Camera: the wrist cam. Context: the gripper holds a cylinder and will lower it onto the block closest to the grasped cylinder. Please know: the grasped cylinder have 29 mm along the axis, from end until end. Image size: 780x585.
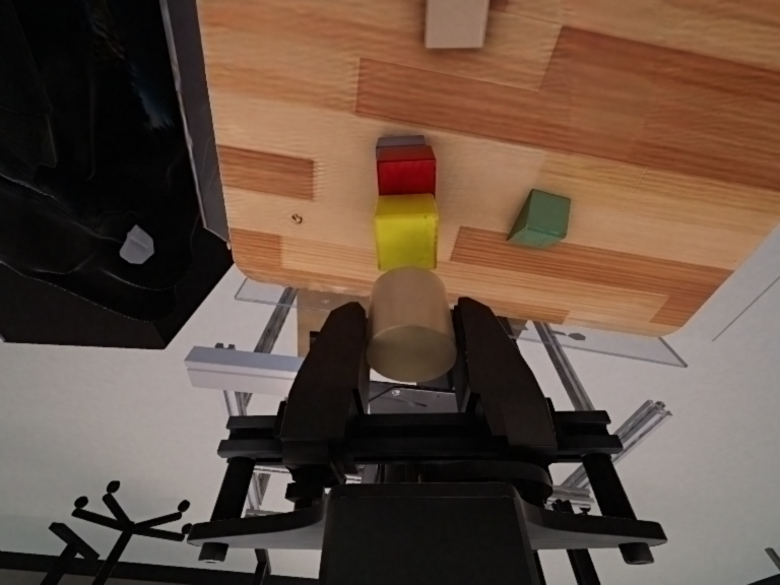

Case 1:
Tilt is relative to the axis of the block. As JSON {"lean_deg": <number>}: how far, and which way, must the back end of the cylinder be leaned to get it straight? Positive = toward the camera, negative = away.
{"lean_deg": 4.4}

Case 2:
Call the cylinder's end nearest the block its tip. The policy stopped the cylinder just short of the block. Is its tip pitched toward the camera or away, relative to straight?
Its tip is pitched toward the camera.

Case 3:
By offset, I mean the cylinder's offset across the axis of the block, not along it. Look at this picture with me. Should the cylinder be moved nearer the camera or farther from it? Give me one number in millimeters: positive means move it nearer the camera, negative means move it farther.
+2.5 mm

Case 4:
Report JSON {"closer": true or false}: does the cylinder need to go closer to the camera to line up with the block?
{"closer": true}
